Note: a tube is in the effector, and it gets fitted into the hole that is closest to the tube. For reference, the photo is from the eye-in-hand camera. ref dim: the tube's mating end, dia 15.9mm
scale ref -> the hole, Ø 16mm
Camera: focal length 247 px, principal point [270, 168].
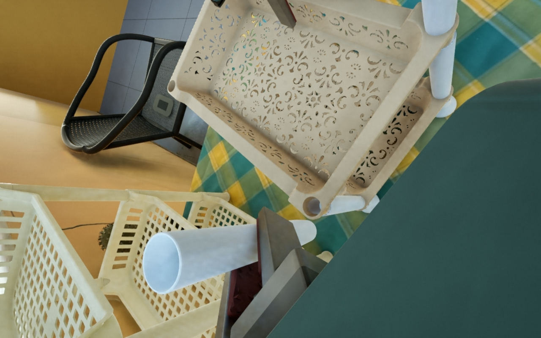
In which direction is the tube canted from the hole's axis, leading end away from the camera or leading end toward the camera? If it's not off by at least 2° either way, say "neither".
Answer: Away
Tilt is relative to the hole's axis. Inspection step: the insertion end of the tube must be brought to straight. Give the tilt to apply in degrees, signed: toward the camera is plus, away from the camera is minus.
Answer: 5°
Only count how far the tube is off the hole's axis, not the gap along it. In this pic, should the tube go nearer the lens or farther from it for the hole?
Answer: Farther
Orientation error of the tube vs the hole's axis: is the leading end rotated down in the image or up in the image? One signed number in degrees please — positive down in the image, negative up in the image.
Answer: 1
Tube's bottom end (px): [306, 230]
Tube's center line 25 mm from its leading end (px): [292, 233]
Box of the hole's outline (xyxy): [302, 196, 321, 216]
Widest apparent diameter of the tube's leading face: 22 px
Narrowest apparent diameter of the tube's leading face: 20 px
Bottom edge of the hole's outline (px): [313, 216]
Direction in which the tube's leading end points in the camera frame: [0.50, 0.13, 0.86]
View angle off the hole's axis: 25°
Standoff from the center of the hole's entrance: 21.5 mm
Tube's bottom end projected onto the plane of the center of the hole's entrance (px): [318, 227]
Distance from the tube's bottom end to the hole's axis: 17.5 mm
